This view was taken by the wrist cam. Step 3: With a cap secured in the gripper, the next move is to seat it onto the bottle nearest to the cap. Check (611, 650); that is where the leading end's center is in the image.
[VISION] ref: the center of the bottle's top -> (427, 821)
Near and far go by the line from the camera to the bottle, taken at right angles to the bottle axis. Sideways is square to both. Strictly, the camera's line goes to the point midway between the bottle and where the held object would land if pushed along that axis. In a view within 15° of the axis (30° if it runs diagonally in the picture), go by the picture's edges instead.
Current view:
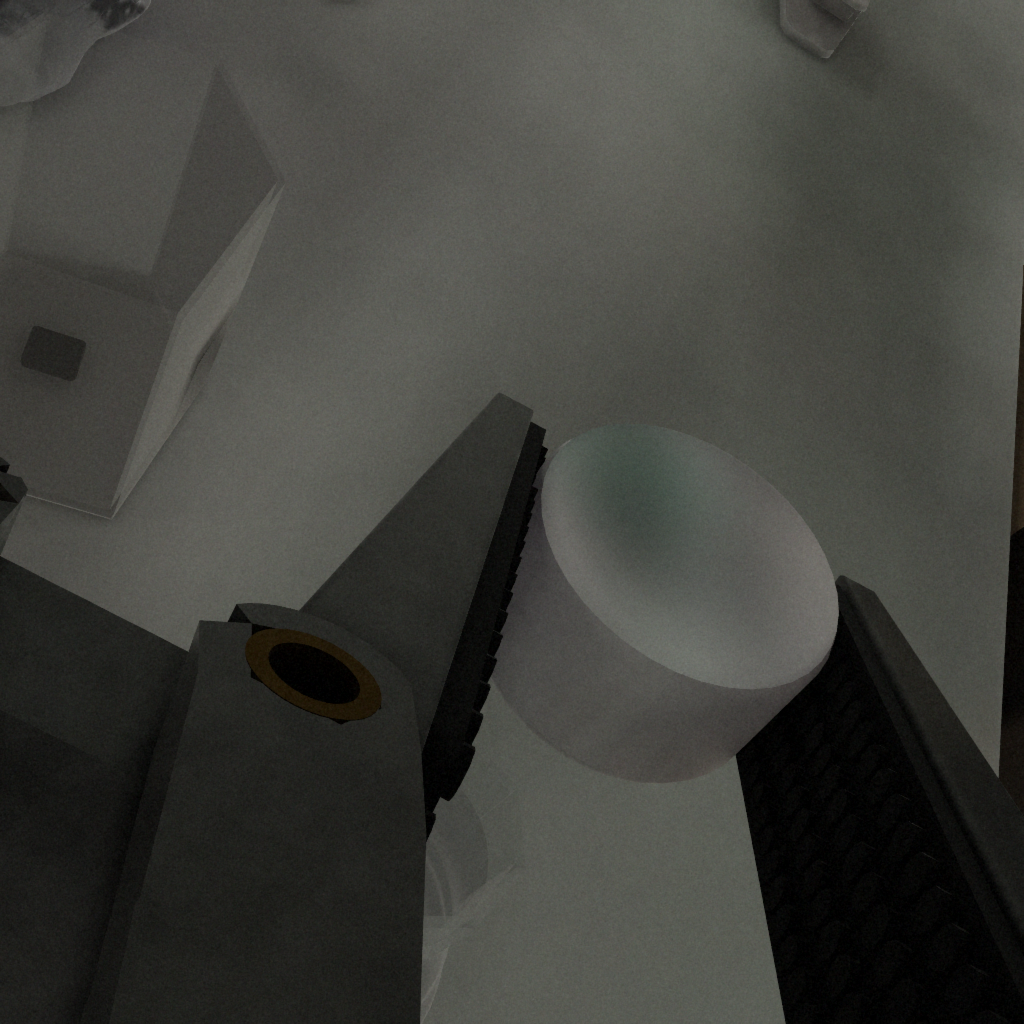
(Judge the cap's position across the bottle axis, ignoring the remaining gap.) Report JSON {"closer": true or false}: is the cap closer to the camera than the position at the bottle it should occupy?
{"closer": false}

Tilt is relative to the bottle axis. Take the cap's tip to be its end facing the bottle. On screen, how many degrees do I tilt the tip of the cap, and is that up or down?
7°, up

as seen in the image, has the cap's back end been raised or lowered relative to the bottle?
it's been raised.
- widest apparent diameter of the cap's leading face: 309 px
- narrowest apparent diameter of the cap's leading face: 219 px
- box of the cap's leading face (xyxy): [469, 530, 746, 789]
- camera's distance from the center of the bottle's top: 15.5 cm
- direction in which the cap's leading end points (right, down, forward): [-0.38, 0.63, 0.68]
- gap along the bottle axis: 37.3 mm
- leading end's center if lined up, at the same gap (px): (565, 701)
